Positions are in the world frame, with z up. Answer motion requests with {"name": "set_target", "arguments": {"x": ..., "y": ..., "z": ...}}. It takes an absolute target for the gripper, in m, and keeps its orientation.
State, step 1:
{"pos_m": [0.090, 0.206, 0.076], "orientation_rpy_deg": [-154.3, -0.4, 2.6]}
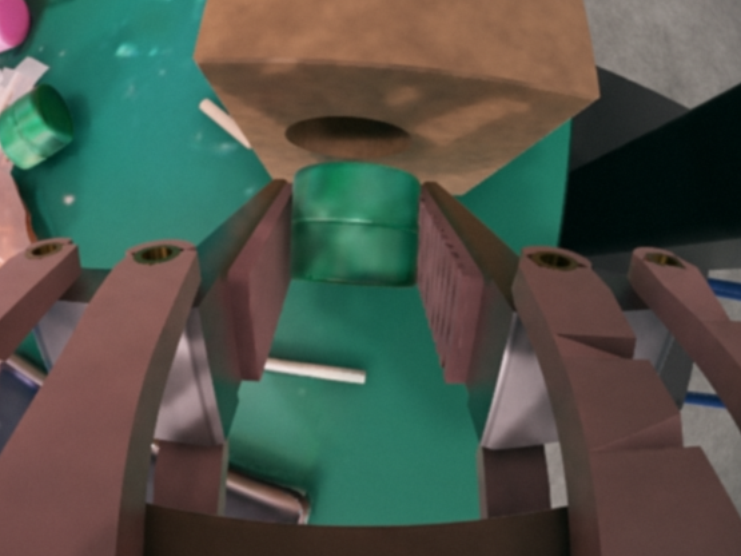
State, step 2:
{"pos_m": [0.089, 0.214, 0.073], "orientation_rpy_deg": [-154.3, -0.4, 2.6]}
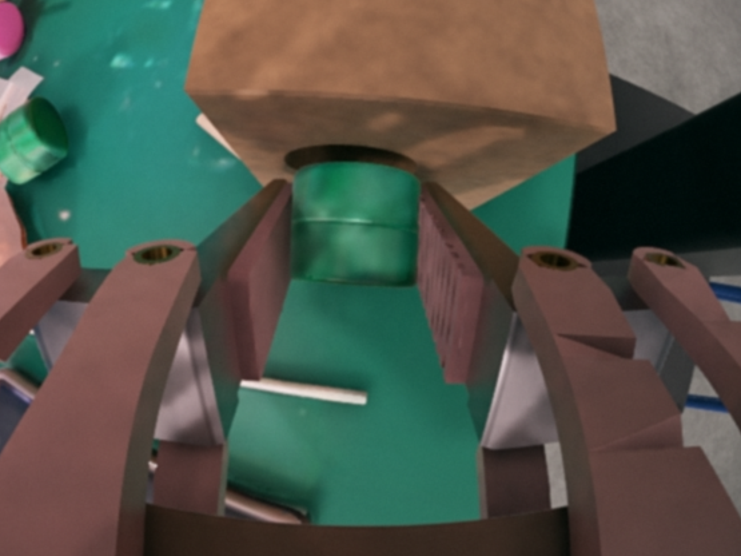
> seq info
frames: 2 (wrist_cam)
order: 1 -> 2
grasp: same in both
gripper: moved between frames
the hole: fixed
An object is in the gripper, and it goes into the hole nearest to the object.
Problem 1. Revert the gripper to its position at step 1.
{"name": "set_target", "arguments": {"x": 0.090, "y": 0.206, "z": 0.076}}
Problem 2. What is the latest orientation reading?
[-154.3, -0.4, 2.6]
